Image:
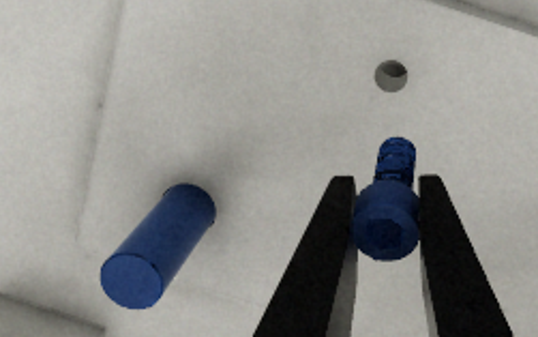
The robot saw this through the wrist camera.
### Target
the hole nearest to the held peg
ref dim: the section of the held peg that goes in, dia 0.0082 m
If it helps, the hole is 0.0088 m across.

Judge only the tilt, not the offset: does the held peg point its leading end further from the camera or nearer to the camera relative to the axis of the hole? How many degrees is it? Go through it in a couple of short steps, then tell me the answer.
If it were straight, the held peg would be seen about 24° from end-on
It's seen about 31° from end-on
Its back end leans 31 - 24 = 7° further from the camera, so its leading end points nearer to the camera
=> Nearer, 7°

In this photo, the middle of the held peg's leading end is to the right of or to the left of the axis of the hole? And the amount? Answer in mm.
Right, 5.7 mm

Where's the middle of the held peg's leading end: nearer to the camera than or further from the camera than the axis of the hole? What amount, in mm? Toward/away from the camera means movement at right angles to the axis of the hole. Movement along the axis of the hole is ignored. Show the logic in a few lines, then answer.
Leading end at (397, 151), hole at (390, 76)
Gap along the axis ≈ 35.7 mm
Pushed straight in, it lands at (407, 98)
Its miss has a component of 17.9 px further from the camera
Scale that way ≈ 3.53 px/mm
Offset = 17.9 / 3.53 = 5.1 mm
=> Further, 5.1 mm

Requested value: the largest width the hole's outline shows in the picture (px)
33 px

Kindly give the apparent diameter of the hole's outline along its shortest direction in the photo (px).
31 px

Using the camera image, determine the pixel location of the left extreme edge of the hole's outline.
(374, 72)

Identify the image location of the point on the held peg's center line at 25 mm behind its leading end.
(387, 220)

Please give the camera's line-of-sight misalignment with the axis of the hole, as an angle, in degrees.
17°

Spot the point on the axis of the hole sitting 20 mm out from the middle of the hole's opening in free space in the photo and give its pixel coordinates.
(383, 100)

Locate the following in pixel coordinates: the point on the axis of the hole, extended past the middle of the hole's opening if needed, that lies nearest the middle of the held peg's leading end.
(377, 123)
